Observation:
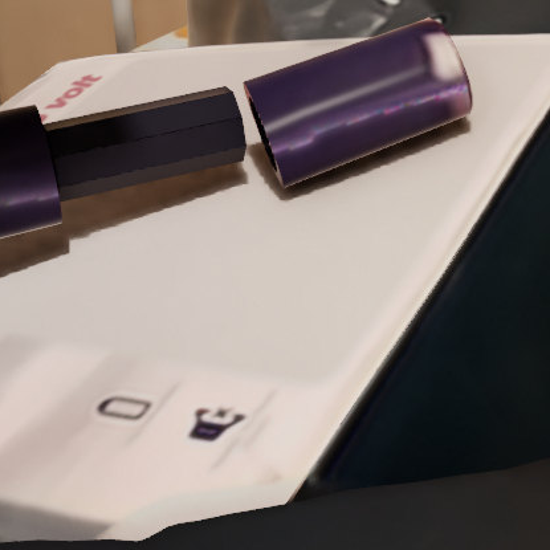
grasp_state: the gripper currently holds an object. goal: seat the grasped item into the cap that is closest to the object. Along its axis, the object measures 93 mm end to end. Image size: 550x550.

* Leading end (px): x=234, y=123
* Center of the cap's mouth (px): x=263, y=134
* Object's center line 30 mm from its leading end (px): x=68, y=158
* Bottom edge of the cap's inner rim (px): x=277, y=173
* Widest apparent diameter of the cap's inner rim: 82 px
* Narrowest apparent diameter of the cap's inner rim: 6 px
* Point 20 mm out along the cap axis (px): x=156, y=173
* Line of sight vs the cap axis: 85°
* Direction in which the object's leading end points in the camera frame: [0.93, -0.20, 0.30]
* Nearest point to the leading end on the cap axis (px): x=242, y=141
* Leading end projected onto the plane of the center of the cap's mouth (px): x=254, y=116
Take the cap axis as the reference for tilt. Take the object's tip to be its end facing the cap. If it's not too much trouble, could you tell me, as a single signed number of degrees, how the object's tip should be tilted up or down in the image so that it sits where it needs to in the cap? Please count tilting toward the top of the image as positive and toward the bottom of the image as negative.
+8°
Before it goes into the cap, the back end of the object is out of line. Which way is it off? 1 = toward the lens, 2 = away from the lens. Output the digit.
1
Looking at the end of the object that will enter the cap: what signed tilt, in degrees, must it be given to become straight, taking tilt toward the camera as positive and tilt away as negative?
10°
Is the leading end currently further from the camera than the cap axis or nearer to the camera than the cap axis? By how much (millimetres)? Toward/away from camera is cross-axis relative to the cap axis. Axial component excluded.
Hard to tell from this view: probably between 4.0 mm nearer and 9.0 mm further. I'd look again from closer, or from another side.
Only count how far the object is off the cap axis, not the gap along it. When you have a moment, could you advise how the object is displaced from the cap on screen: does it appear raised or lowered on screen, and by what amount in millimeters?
Raised, 3.6 mm
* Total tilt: 12°
